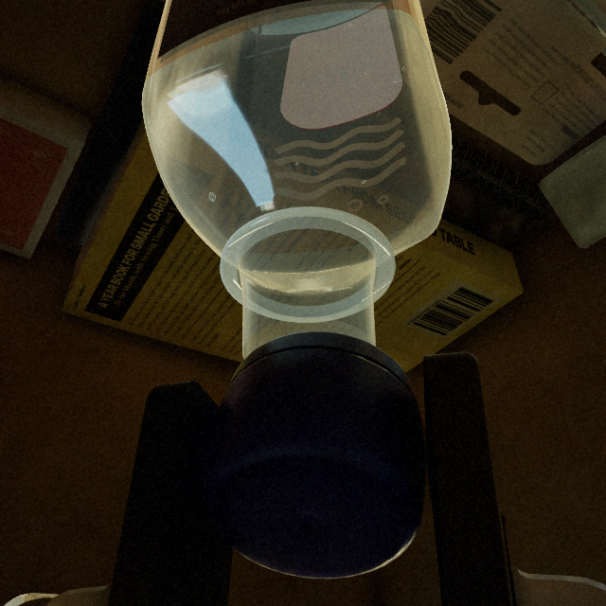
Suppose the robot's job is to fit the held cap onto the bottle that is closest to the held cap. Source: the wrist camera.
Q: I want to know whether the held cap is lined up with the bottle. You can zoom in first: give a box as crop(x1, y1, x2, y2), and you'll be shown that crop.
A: crop(140, 230, 470, 560)
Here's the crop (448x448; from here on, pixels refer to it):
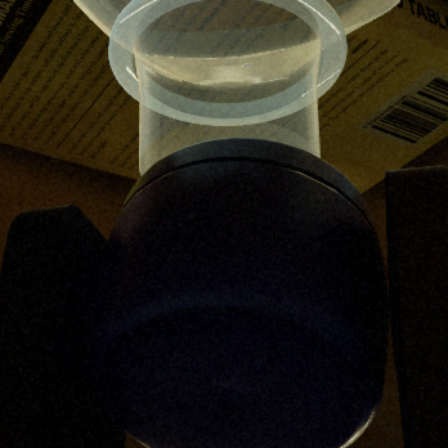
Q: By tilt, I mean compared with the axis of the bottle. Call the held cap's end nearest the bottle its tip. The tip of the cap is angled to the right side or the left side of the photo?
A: It is angled to the right side.
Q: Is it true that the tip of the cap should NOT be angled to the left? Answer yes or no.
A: no
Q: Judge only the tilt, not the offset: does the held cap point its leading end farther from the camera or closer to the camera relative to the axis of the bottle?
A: farther
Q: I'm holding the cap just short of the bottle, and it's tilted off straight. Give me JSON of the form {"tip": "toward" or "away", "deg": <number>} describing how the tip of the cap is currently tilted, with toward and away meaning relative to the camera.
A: {"tip": "away", "deg": 20}
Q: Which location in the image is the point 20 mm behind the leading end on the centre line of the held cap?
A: [231, 378]
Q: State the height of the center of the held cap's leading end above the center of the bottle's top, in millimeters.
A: 9 mm
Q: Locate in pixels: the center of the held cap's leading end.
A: [247, 235]
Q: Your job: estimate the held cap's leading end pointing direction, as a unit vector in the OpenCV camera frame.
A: [0.10, -0.55, 0.83]
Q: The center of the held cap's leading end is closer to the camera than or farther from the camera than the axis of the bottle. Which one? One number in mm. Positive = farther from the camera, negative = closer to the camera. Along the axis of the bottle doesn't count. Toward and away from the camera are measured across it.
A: -1
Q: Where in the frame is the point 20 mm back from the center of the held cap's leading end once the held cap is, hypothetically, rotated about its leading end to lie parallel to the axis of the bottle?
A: [253, 410]
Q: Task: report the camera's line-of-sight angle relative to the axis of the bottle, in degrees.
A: 59°
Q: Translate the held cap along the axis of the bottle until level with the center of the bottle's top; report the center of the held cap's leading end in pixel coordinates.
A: [245, 168]
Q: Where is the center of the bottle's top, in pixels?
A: [230, 170]
